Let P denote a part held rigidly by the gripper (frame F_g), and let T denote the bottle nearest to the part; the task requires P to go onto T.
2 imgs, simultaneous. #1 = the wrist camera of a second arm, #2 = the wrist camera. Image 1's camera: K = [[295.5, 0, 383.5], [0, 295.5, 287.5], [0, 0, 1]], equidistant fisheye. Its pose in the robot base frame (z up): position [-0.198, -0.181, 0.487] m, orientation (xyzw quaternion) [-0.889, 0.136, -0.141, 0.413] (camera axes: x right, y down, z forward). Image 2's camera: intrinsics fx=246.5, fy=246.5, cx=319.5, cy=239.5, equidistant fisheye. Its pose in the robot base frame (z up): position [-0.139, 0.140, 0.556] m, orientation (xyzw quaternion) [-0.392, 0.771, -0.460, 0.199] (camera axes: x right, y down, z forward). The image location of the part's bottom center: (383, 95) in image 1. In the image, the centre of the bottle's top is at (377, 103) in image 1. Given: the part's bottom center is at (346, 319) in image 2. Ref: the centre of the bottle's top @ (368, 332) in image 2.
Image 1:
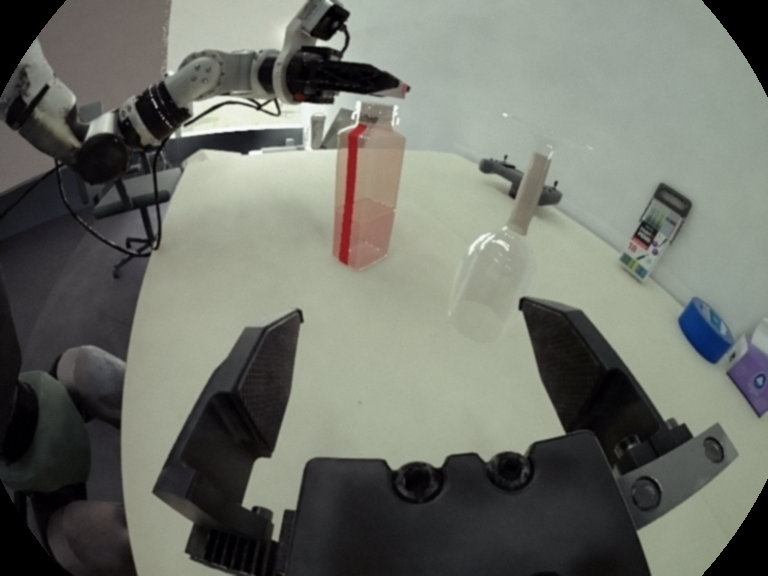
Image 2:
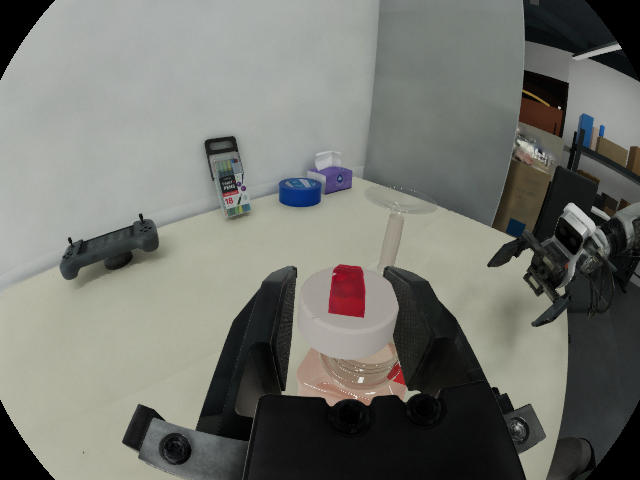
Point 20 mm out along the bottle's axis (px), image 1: (380, 82)
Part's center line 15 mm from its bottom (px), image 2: (350, 292)
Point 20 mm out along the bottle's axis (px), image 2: (377, 299)
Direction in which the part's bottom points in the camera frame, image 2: [-0.03, 0.88, 0.48]
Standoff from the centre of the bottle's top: 7.7 mm
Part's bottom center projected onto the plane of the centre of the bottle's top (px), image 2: (344, 331)
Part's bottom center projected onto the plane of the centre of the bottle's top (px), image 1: (381, 103)
